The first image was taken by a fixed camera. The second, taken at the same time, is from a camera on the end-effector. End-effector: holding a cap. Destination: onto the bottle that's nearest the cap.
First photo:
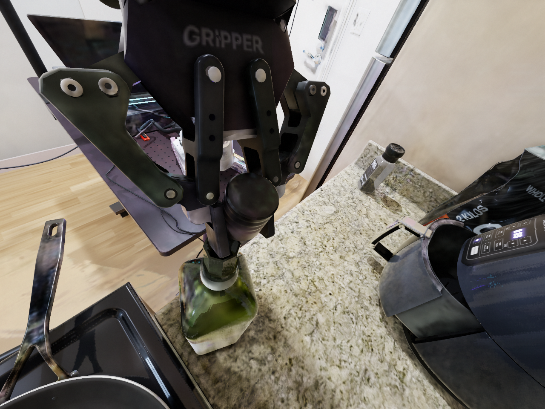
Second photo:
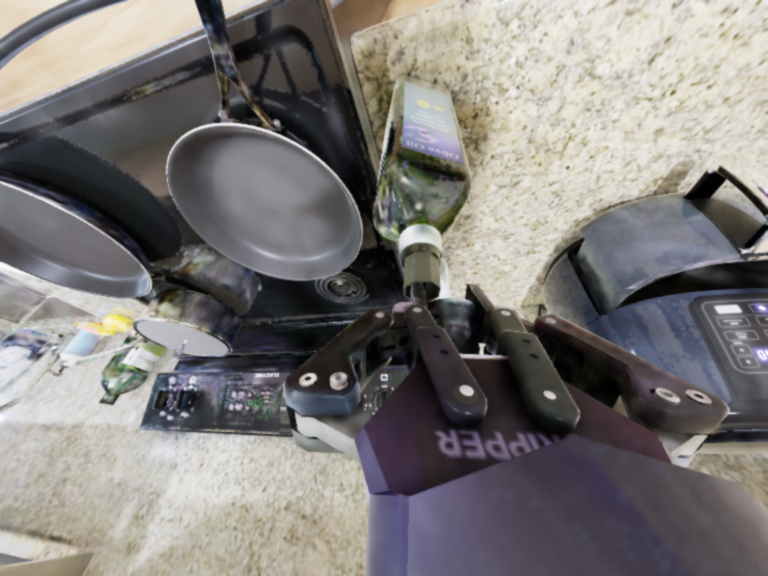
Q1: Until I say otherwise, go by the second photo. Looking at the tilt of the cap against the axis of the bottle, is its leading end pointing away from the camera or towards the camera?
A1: towards
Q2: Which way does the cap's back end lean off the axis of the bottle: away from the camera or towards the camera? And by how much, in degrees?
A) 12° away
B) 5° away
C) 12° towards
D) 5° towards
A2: A
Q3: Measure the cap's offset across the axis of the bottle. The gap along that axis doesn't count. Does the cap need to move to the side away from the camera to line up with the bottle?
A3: Yes
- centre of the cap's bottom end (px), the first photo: [240, 219]
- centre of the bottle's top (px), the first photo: [222, 244]
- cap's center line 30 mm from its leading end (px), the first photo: [251, 197]
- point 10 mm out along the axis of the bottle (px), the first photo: [222, 237]
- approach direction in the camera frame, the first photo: [-0.22, 0.63, 0.75]
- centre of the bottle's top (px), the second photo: [421, 292]
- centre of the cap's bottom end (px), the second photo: [447, 307]
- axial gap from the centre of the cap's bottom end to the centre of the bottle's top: 1.48 cm
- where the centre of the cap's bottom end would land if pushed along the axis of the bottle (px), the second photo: [446, 288]
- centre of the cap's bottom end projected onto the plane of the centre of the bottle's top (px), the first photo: [238, 231]
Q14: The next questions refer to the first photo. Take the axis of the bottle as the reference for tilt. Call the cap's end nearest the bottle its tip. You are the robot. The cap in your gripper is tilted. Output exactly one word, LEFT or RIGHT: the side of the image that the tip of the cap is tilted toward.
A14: LEFT
